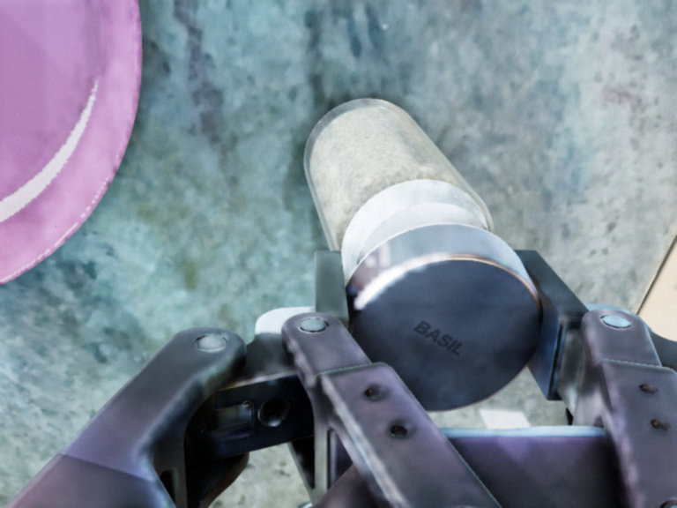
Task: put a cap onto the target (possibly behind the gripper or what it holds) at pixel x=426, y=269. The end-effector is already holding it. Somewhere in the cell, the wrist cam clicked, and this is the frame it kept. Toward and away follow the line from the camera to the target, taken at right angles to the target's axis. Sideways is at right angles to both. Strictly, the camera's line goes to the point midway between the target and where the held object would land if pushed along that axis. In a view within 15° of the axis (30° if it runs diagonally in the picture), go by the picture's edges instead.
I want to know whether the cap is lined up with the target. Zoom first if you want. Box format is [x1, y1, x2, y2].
[270, 150, 600, 480]
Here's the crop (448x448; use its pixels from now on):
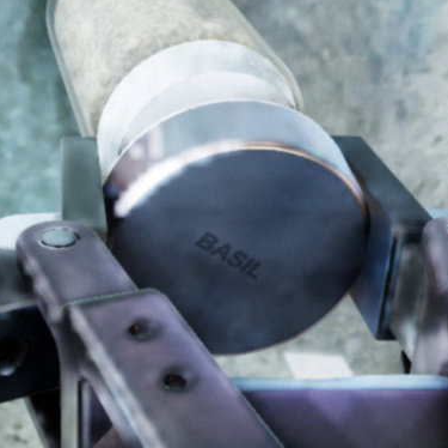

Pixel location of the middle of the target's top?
(212,162)

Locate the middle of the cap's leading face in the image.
(223,209)

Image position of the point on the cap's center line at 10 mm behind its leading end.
(235,244)

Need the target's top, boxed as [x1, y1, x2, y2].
[108, 66, 313, 247]

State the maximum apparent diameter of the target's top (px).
212

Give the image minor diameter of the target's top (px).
173

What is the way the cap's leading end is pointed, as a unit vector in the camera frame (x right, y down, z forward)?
[-0.09, -0.51, 0.85]

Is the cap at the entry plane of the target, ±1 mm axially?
no

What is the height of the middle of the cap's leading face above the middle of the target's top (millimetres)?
14.6

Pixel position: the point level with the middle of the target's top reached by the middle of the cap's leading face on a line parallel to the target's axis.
(200,166)
